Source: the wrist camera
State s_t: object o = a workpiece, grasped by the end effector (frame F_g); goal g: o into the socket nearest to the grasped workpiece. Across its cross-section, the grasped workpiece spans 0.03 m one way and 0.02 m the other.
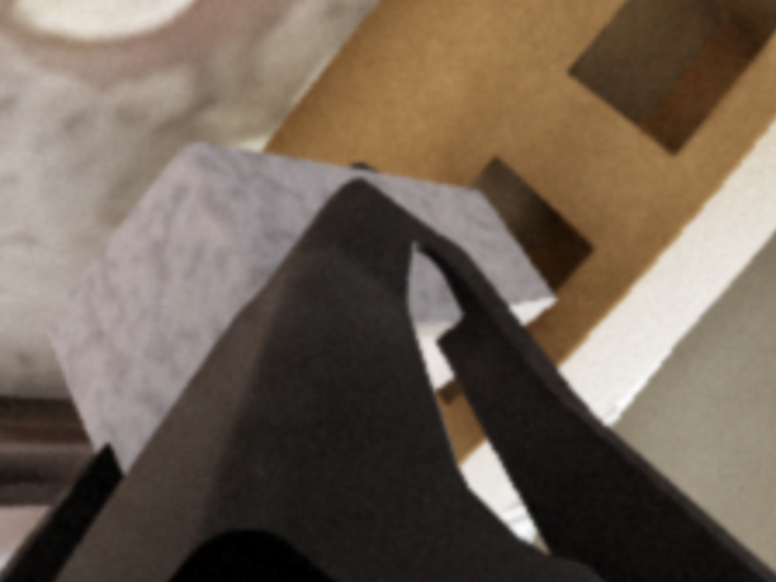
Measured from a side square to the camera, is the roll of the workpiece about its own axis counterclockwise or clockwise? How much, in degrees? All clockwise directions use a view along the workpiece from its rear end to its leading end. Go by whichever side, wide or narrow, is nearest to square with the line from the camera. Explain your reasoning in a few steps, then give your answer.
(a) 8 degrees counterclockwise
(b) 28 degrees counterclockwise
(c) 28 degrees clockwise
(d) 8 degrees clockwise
Across its leading end, its midline runs from [414, 250] to [483, 355]
Square to the camera, that would run from [439, 238] to [456, 365]
So it's rolled about 28° counterclockwise
Answer: b
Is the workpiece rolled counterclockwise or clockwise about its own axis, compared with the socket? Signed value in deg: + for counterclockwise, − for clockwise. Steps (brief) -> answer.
Across its leading end, its midline runs from [414, 250] to [483, 355]
Matched to the socket, that would run from [406, 258] to [492, 347]
So it's rolled about 12° clockwise
Answer: -12
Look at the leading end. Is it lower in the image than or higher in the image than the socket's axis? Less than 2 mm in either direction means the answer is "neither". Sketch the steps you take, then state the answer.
Leading end at [448, 301], socket at [472, 278]
Gap along the axis ≈ 5.2 mm
Pushed straight in, it lands at [464, 306]
Its miss has a component of 28.8 px toward the bottom of the picture
Scale that way ≈ 6.23 px/mm
Offset = 28.8 / 6.23 = 4.6 mm
Answer: lower
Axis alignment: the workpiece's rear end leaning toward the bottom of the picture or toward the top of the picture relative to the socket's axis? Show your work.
Leading end at [448, 301]
50 mm back along its center line: [205, 331]
If it were straight, that would be at [195, 228]
The difference has a component of 91.5 px toward the bottom of the picture
At about 10.19 px/mm, that's 91.5 / 10.19 = 9.0 mm
Its rear end leans asin(9.0 / 50) = 10° that way, so its leading end points toward the top of the picture
Answer: down
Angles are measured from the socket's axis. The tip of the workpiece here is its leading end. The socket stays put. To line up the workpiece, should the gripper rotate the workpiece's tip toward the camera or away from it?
Rotate the tip 6° toward the camera.
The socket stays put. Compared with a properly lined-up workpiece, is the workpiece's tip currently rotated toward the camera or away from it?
The tip is rotated 6° away from the camera.
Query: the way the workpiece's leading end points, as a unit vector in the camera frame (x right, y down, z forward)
[0.50, 0.05, 0.86]
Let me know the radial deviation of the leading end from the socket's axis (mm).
4.6
